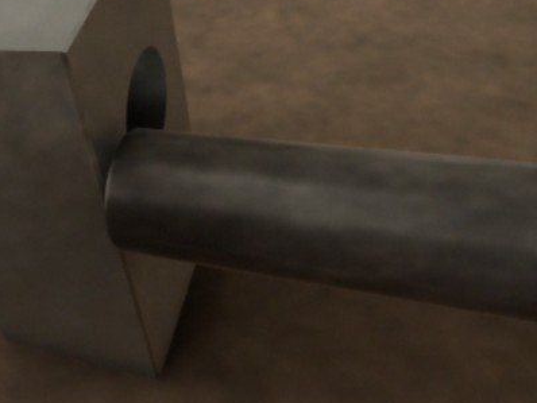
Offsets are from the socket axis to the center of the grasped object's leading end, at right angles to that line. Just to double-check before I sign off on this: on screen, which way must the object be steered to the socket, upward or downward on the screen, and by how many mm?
Upward, 14 mm
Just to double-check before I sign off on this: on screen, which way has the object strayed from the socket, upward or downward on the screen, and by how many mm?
Downward, 14 mm
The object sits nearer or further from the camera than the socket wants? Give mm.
Nearer, 9 mm.
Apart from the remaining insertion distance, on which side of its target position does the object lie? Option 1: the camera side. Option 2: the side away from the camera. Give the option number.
1
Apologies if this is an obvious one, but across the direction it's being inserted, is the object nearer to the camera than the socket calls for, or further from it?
nearer
